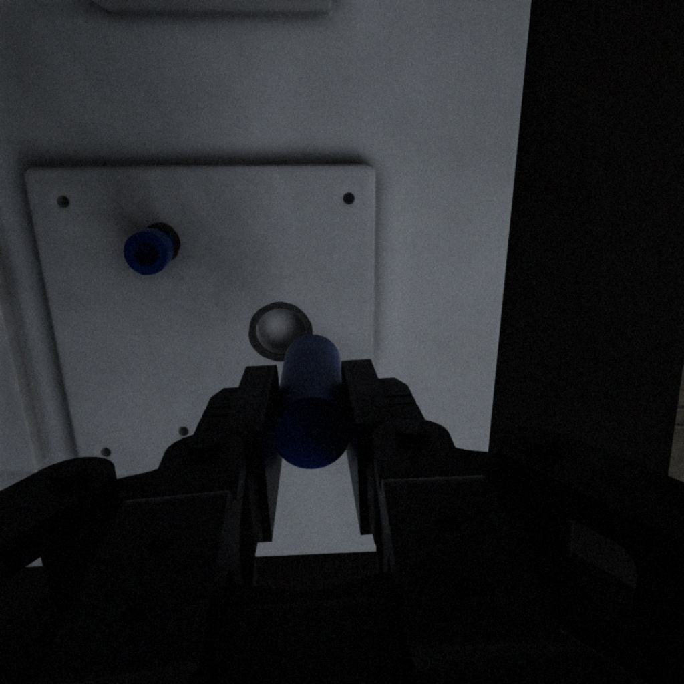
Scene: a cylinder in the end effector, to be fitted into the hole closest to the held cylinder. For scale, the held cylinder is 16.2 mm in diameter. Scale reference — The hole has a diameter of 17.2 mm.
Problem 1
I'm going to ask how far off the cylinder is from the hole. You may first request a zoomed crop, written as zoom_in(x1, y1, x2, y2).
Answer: zoom_in(150, 200, 440, 490)
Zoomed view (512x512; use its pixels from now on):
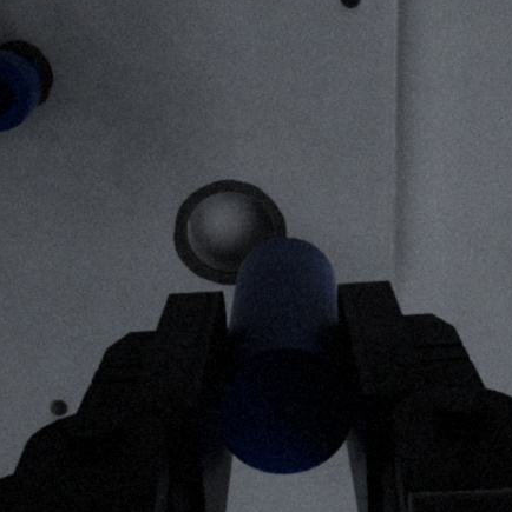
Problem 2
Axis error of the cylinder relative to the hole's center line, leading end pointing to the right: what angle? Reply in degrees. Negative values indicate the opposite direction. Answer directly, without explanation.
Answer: 1
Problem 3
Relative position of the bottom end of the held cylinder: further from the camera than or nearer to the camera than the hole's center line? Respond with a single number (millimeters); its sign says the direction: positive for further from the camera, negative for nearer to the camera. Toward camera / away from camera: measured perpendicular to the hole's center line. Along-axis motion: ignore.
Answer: -3.3
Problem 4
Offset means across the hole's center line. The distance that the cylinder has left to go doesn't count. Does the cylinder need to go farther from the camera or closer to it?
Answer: Farther from the camera, by 3.3 mm.
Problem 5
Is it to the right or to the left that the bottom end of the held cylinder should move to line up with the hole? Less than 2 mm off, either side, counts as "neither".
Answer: Left
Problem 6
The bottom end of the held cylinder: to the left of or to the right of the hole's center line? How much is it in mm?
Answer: Right, 10.6 mm
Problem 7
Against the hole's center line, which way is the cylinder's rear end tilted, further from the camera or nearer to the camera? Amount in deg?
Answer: Nearer, 3 degrees
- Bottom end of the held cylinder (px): (286, 283)
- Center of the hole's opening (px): (230, 233)
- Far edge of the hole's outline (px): (228, 273)
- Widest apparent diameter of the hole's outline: 88 px
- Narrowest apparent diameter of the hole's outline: 81 px
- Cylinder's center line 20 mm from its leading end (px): (285, 326)
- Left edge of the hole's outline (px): (186, 230)
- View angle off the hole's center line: 19 degrees
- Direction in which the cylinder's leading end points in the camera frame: [-0.05, -0.28, 0.96]
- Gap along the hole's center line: 33.5 mm
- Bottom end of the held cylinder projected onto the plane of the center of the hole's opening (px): (285, 220)
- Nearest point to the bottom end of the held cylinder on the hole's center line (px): (220, 298)
